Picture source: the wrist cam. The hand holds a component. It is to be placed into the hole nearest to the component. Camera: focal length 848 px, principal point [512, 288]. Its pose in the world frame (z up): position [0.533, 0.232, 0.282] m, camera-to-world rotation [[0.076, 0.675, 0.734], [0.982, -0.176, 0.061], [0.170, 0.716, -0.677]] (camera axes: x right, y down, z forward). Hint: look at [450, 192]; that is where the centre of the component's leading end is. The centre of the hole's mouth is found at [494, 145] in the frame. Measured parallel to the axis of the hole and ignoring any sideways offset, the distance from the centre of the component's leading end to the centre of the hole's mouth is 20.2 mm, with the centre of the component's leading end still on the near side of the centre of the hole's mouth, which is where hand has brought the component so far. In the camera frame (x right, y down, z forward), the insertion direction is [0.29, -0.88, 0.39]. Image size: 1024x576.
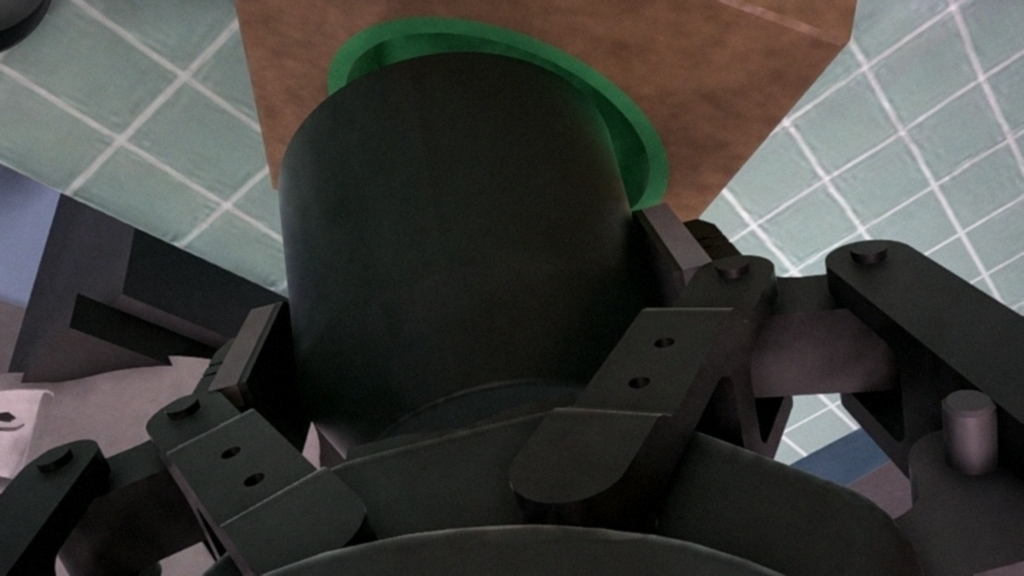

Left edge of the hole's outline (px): [345, 87]
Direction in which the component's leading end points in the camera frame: [-0.18, -0.77, 0.61]
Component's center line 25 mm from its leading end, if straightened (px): [414, 287]
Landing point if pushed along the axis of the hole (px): [477, 121]
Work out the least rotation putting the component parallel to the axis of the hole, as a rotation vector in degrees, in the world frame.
[28, 13, -2]
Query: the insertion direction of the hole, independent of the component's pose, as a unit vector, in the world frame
[-0.28, 0.46, -0.84]
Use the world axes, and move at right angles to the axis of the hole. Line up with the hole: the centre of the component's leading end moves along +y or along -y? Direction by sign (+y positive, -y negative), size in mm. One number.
4
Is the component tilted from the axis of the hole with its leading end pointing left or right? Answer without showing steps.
Left
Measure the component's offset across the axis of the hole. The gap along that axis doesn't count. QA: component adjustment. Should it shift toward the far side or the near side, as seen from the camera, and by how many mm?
Far side, 7 mm
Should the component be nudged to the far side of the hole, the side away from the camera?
Yes
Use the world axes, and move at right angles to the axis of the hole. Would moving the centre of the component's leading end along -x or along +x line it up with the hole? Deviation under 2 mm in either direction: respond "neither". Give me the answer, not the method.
+x
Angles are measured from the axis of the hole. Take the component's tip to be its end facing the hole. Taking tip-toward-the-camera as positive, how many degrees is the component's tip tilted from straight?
-21 degrees
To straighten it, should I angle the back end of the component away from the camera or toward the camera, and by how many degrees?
Away from the camera, 21 degrees
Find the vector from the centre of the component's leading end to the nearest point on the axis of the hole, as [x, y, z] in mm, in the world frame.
[8.5, 3.5, -1.0]
